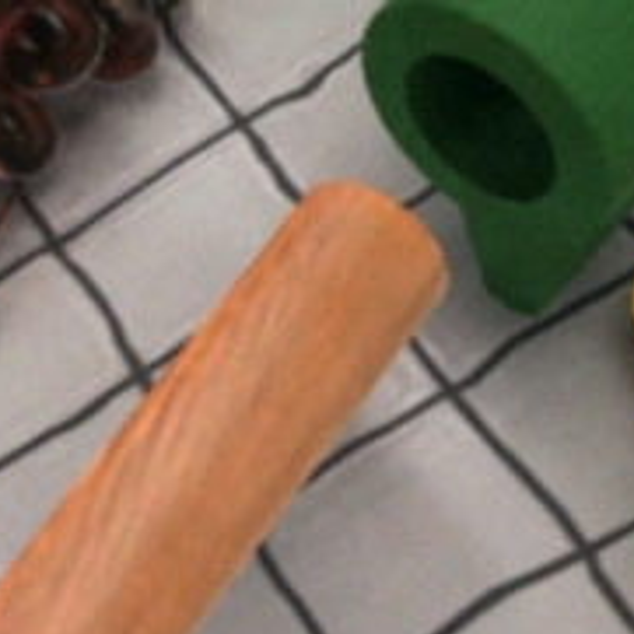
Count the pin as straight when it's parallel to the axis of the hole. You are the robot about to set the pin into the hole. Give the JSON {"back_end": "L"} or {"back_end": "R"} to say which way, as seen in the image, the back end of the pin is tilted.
{"back_end": "R"}
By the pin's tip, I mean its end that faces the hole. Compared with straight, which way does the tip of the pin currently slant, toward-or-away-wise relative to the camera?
Away from the camera
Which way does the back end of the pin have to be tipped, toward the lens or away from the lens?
Away from the lens
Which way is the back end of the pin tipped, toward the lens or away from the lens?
Toward the lens
